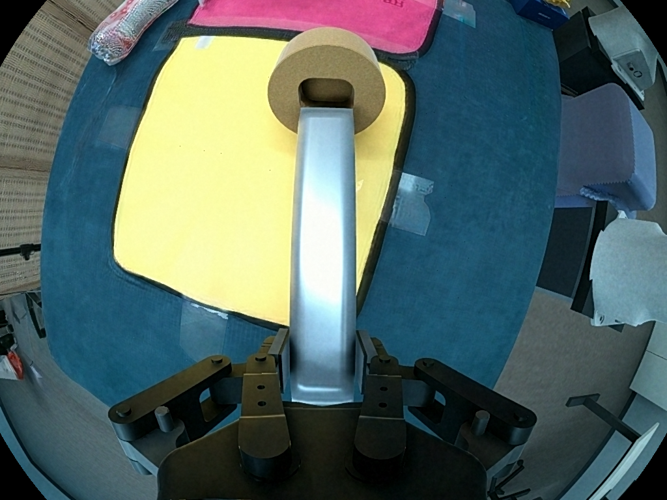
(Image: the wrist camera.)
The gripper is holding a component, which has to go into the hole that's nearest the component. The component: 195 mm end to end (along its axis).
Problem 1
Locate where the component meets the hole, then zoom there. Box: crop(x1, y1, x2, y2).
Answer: crop(190, 10, 510, 330)
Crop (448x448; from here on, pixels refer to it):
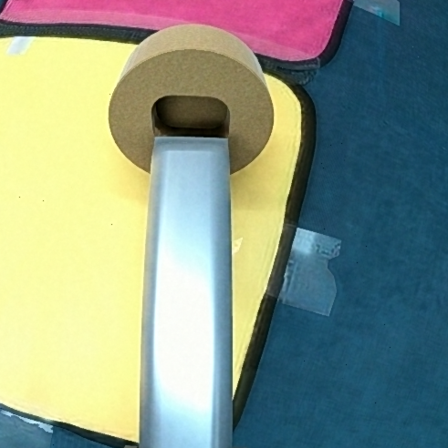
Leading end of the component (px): [191, 136]
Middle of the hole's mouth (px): [190, 122]
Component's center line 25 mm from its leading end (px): [190, 177]
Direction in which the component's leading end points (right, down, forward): [0.01, -0.99, 0.14]
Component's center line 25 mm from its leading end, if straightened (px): [190, 166]
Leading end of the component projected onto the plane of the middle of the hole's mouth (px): [191, 135]
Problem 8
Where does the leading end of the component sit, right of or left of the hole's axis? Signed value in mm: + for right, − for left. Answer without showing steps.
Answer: 1
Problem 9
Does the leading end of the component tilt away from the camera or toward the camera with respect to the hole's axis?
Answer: Toward
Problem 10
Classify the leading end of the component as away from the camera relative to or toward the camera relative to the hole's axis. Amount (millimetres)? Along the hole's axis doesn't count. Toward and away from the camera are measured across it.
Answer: Away, 8 mm
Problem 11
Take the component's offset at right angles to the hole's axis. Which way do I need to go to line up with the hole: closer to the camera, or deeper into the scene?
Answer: Closer to the camera.
